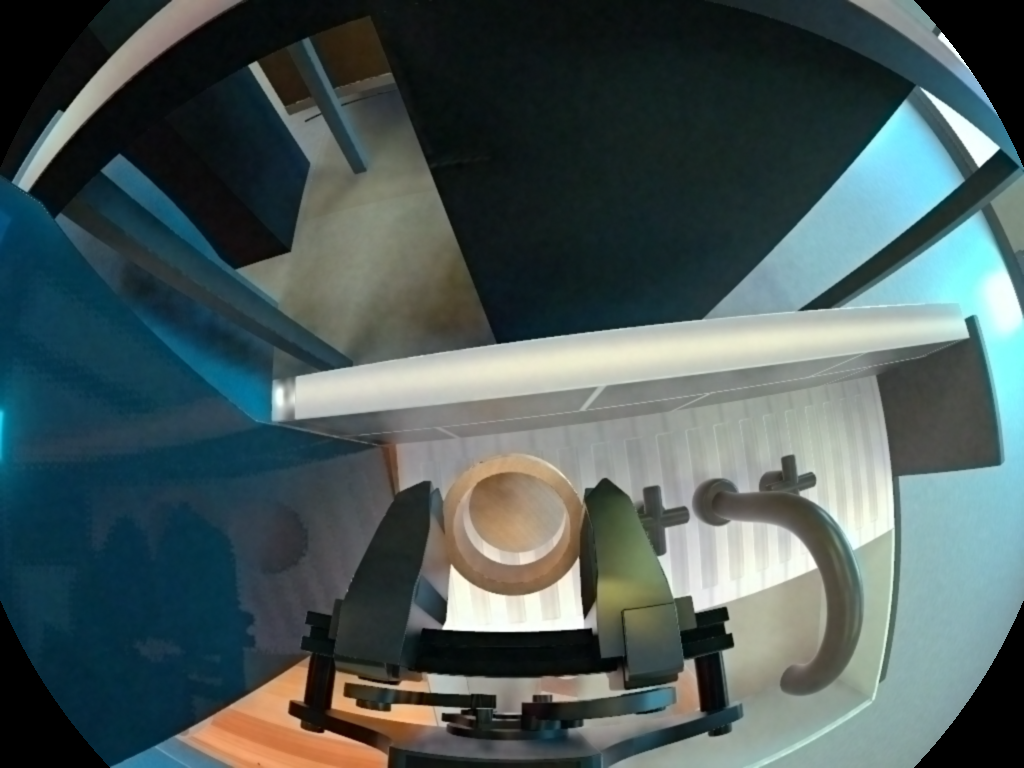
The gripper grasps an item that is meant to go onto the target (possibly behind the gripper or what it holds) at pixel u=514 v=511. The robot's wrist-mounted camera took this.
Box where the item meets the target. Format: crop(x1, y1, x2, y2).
crop(380, 410, 590, 620)
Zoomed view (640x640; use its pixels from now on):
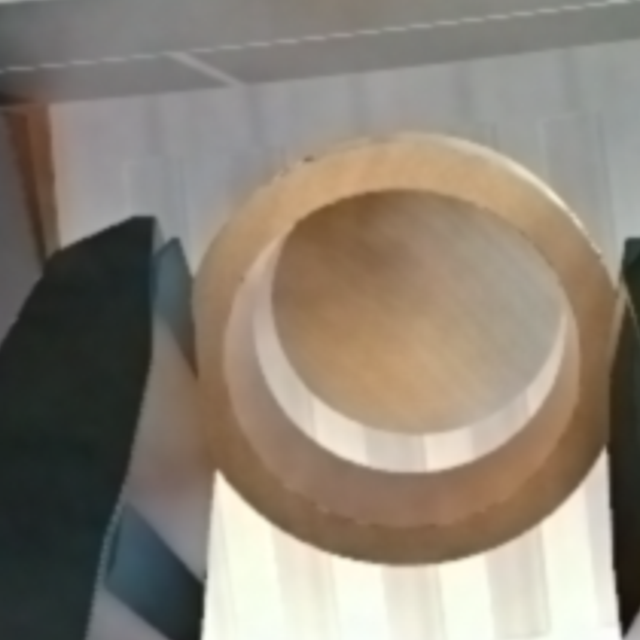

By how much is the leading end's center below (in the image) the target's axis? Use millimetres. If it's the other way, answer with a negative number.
-1

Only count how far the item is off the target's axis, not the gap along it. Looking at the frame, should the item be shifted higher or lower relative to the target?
Lower

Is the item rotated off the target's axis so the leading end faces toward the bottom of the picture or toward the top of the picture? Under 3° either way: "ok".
up

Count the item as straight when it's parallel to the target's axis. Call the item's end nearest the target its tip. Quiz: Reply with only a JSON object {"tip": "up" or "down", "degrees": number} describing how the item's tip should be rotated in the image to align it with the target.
{"tip": "down", "degrees": 6}

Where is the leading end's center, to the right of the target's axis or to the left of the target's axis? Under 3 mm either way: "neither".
neither

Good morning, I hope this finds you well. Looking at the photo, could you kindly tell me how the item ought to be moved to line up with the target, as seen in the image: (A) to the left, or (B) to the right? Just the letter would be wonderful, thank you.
A

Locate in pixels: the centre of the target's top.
(409, 310)

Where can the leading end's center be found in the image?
(408, 327)

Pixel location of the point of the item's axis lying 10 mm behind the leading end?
(403, 350)

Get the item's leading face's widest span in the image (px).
394

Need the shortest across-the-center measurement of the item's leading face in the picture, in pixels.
375

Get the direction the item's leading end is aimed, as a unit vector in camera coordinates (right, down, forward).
[0.05, 0.12, 0.99]

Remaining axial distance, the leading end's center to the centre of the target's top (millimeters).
Unclear when looking along the axis: probably 18 to 34 mm. A look from the side would settle it.

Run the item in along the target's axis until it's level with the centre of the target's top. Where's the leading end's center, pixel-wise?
(417, 299)
